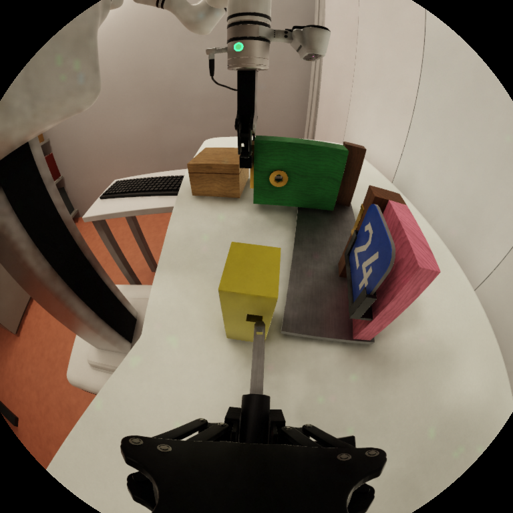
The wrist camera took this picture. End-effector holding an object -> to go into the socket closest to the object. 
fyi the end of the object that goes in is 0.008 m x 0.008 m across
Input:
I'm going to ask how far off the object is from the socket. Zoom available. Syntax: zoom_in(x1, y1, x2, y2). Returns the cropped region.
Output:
zoom_in(210, 270, 310, 370)
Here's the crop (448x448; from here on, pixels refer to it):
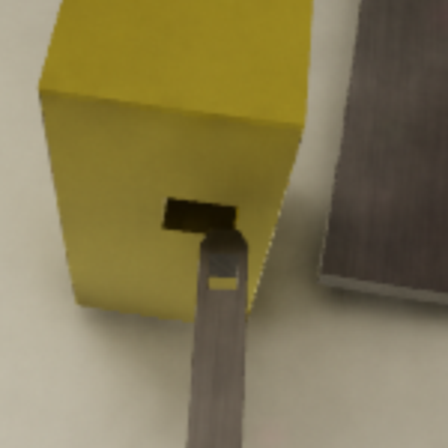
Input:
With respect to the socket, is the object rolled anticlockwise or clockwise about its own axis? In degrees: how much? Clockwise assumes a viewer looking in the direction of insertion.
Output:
Unclear from this view: somewhere between 0 deg and 30 deg anticlockwise. I'd look again from closer, or from another side.
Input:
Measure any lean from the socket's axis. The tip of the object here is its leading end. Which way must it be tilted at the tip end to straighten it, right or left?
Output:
right
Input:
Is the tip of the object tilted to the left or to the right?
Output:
The tip is tilted to the left.
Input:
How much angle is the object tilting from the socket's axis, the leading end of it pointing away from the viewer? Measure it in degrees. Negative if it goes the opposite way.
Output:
7
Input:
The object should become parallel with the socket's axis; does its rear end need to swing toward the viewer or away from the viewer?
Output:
away
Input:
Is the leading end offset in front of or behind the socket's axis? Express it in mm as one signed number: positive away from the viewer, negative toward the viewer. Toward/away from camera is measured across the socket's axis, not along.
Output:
-6
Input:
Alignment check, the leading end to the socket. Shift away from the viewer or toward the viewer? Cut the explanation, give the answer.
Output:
away
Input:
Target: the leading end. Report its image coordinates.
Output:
[224, 236]
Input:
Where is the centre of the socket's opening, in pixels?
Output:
[199, 218]
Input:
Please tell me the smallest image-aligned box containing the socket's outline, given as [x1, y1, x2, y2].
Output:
[161, 196, 240, 238]
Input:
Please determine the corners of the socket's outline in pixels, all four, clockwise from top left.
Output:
[163, 196], [240, 207], [233, 238], [161, 228]
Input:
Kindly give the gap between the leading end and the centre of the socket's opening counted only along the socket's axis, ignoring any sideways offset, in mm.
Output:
6
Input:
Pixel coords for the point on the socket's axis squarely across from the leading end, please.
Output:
[195, 246]
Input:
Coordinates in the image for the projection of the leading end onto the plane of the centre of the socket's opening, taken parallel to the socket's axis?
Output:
[228, 206]
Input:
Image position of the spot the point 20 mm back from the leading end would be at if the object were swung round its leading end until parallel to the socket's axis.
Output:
[211, 345]
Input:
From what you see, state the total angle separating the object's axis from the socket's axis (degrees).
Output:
8
